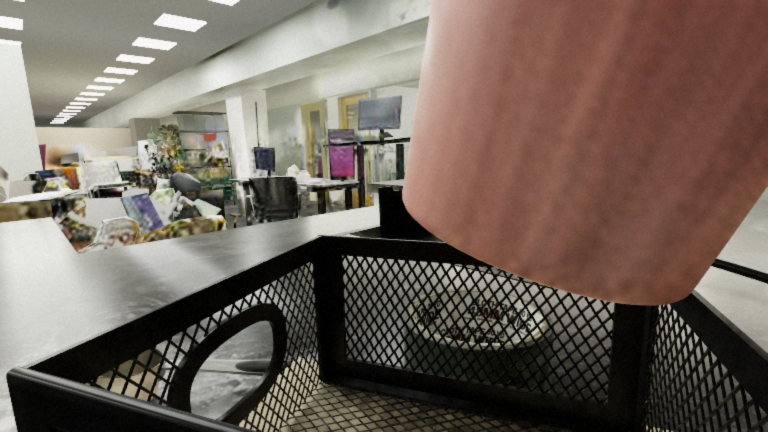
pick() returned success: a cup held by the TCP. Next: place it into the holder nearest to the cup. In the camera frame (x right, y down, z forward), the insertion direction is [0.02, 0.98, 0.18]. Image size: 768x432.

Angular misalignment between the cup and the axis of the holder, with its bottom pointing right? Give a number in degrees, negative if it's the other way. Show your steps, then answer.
Bottom at [527, 238]
30 mm back along its center line: [581, 95]
If it were straight, that would be at [534, 92]
The difference has a component of 45.9 px right
At about 5.51 px/mm, that's 45.9 / 5.51 = 8.3 mm
Its tail end leans asin(8.3 / 30) = 16° that way, so its bottom points left
So: -16

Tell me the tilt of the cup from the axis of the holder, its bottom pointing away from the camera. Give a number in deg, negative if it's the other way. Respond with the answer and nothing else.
3

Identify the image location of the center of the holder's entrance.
[430, 296]

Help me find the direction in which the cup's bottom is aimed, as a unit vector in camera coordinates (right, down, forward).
[-0.23, 0.93, 0.29]

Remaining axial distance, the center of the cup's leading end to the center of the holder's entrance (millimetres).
12.9 mm

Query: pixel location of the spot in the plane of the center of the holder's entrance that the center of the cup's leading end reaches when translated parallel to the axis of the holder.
[525, 295]
